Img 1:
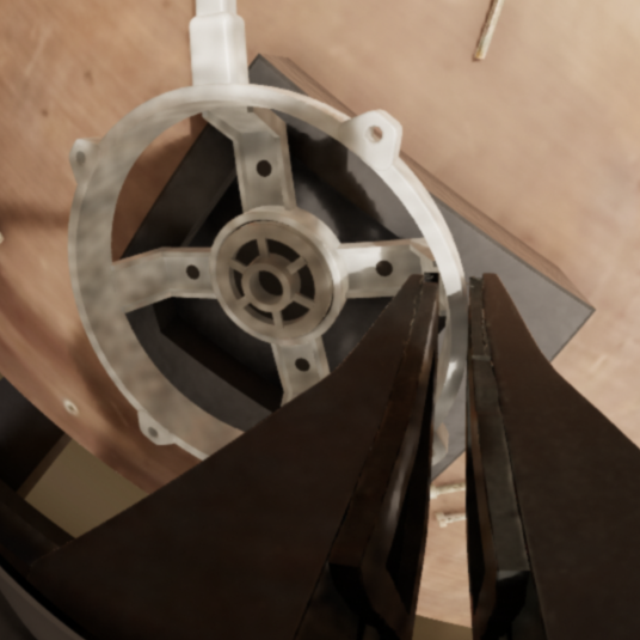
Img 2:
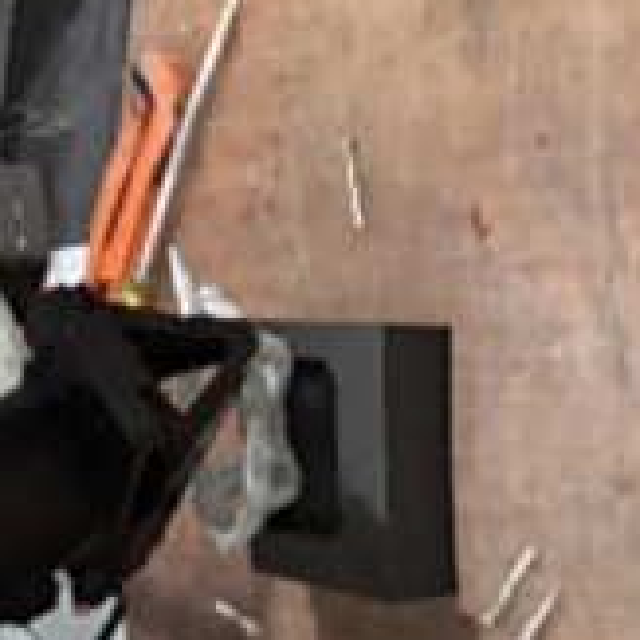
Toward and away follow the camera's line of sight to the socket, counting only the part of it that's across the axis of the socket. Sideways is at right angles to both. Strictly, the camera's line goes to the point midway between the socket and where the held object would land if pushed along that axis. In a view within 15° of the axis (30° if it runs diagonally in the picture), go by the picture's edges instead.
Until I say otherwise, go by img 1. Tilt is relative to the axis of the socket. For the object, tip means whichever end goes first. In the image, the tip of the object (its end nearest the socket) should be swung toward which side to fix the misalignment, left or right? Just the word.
left
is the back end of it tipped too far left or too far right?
left
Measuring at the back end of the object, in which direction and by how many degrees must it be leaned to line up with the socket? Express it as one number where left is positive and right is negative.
-8°
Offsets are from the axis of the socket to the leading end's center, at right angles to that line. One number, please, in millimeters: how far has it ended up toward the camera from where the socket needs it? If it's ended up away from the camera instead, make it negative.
+13.3 mm
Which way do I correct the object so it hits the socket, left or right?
right
